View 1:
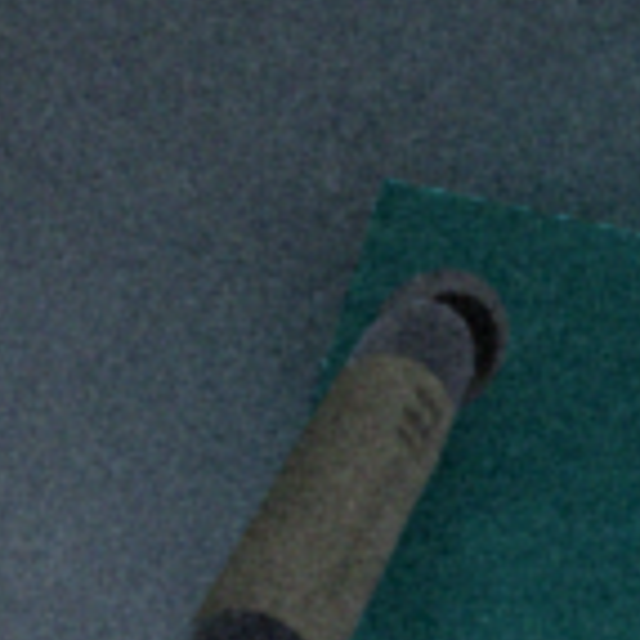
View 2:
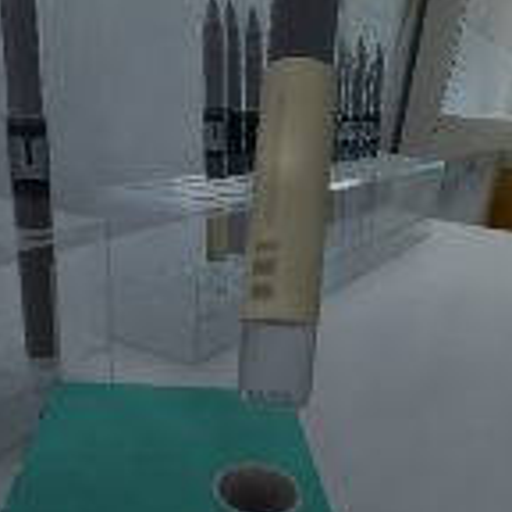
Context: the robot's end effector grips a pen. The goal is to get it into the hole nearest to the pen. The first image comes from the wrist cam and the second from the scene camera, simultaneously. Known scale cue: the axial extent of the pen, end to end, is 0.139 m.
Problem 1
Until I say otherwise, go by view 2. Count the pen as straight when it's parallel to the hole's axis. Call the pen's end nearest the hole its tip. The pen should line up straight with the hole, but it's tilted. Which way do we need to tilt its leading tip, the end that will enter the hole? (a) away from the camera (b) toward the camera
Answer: a

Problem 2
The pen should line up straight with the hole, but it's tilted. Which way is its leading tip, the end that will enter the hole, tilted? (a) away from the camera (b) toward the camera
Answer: b

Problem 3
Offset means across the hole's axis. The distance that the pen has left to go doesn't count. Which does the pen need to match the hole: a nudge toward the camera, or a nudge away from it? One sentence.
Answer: It needs a nudge toward the camera.

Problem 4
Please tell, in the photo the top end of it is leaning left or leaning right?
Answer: left
